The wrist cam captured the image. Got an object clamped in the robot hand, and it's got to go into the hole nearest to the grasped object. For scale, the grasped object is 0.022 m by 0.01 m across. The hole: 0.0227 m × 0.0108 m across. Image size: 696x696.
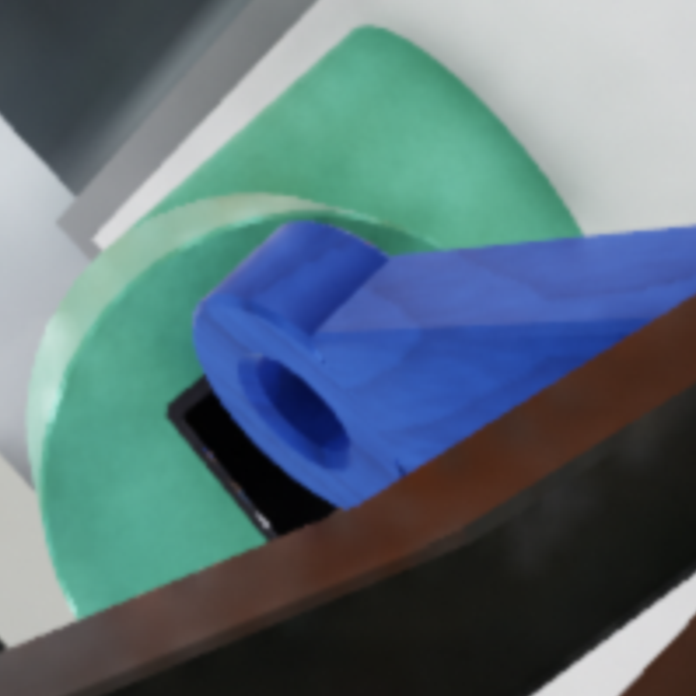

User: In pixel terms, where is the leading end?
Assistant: [266, 371]

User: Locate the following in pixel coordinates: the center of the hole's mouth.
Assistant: [312, 481]

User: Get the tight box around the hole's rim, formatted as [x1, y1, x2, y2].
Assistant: [177, 336, 444, 625]

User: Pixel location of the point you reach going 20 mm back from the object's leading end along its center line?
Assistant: [403, 368]

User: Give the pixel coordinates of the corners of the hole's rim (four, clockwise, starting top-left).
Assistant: [177, 418], [278, 336], [444, 543], [345, 625]

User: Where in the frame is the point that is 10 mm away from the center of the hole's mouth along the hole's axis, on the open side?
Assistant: [333, 504]

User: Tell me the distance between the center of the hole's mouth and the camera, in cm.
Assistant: 17.5 cm

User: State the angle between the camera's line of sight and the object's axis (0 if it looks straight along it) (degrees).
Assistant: 30

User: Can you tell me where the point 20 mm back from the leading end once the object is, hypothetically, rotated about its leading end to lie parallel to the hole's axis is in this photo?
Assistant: [306, 405]

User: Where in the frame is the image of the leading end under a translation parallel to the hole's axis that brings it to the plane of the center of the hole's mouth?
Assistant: [259, 365]

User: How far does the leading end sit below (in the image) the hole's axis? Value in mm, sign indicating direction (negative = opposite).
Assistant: -10

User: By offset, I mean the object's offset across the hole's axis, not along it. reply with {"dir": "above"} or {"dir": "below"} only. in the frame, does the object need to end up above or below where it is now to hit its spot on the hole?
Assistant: {"dir": "below"}

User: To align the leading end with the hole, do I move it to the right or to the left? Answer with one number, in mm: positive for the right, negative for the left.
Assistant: 4

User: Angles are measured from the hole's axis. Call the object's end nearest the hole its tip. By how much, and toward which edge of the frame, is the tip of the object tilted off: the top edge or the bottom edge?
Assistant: 7° toward the bottom edge
